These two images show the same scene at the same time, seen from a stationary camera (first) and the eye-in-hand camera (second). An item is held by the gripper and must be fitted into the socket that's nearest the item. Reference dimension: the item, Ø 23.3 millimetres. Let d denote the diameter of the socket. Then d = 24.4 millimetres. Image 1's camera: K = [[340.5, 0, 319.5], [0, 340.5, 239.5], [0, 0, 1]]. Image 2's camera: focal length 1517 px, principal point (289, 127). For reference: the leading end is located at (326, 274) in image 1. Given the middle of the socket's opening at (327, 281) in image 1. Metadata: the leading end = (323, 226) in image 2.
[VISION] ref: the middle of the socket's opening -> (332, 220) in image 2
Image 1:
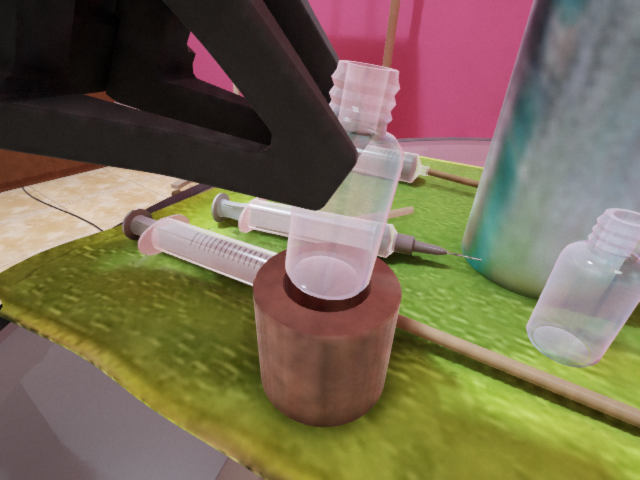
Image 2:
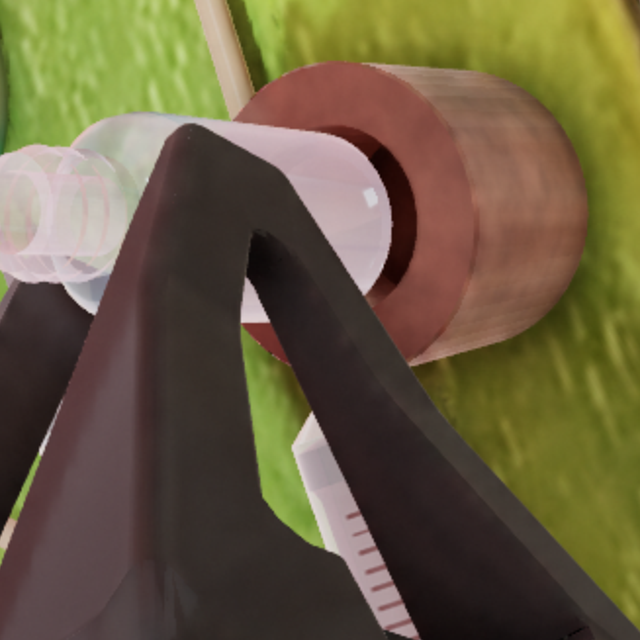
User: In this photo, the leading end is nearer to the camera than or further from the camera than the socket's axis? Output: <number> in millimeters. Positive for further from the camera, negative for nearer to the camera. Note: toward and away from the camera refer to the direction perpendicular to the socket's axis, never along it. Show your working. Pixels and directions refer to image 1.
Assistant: Image 1: leading end at (326, 274), socket at (327, 281)
Image 2: leading end at (323, 226), socket at (332, 220)
Let g be the gap along the axis, d the offset away from image 1's camera, and s the offset to the right in image 1
s ≈ -0.2 mm
In image 1 it looks 1.7 mm out along the axis: 0.78 g + 0.62 d = 1.7
In image 2 it looks 0.6 mm across the axis (down is positive): 0.65 d - 0.76 s = 0.6
Solving: g = 1.6 mm, d = 0.7 mm
Answer: 0.7
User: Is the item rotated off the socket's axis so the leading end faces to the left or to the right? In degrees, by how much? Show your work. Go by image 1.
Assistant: Leading end at (326, 274)
50 mm back along its center line: (366, 76)
If it were straight, that would be at (336, 73)
The difference has a component of 30.6 px to the right
At about 5.04 px/mm, that's 30.6 / 5.04 = 6.1 mm
Its rear end leans asin(6.1 / 50) = 7° that way, so its leading end points to the left
Answer: 7 degrees left
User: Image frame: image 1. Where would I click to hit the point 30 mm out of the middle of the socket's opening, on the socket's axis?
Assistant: (332, 177)
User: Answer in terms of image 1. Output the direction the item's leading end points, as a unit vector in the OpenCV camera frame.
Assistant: [-0.15, 0.84, 0.52]
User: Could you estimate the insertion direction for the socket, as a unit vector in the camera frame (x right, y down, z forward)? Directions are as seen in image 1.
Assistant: [-0.03, 0.85, 0.52]
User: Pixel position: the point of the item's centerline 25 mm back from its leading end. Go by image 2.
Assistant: (191, 220)
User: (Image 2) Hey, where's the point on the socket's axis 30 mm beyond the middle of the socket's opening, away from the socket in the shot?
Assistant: (192, 234)
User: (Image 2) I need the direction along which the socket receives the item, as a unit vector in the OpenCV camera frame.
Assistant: [0.54, 0.00, 0.84]
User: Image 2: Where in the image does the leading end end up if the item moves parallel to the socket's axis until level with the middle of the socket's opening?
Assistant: (329, 225)
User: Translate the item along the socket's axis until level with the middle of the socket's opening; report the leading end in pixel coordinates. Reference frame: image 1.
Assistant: (326, 279)
